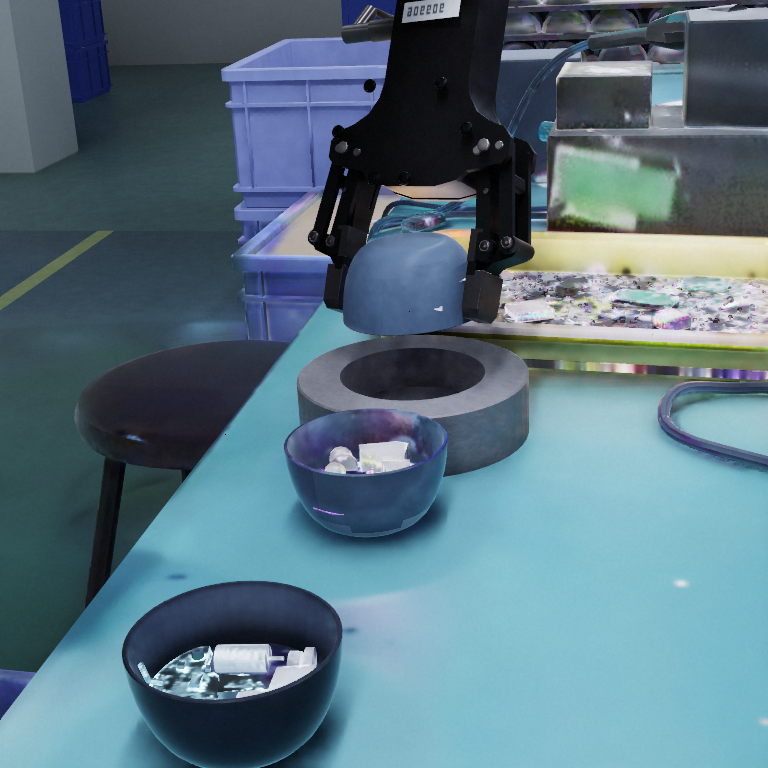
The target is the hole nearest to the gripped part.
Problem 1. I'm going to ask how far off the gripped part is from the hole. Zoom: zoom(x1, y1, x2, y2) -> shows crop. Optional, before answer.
zoom(270, 160, 570, 460)
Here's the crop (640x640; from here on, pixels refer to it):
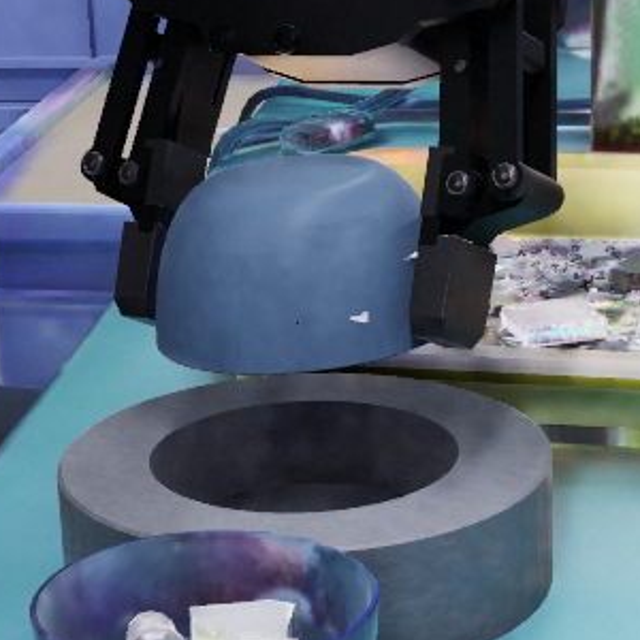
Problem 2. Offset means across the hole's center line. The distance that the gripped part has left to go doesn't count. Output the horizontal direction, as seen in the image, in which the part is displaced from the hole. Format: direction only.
right
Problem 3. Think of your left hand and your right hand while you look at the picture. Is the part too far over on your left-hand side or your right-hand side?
It's too far over on the right-hand side.
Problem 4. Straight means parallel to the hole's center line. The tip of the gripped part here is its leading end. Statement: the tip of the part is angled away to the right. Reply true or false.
true
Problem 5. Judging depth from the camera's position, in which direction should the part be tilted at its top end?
Toward the camera's position
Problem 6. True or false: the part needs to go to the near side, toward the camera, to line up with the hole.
True
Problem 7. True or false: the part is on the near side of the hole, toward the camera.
False
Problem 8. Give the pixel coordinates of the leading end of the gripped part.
(307, 327)
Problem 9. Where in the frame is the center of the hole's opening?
(303, 453)
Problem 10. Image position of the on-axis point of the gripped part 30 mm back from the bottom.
(292, 184)
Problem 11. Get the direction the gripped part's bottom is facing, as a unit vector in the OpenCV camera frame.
[0.11, 0.94, 0.33]
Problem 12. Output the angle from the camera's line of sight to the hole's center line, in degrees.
69°
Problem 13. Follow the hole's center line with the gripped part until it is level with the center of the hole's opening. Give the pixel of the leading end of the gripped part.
(312, 447)
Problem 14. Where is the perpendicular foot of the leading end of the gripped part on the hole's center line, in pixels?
(298, 333)
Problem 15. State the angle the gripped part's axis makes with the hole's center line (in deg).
4°
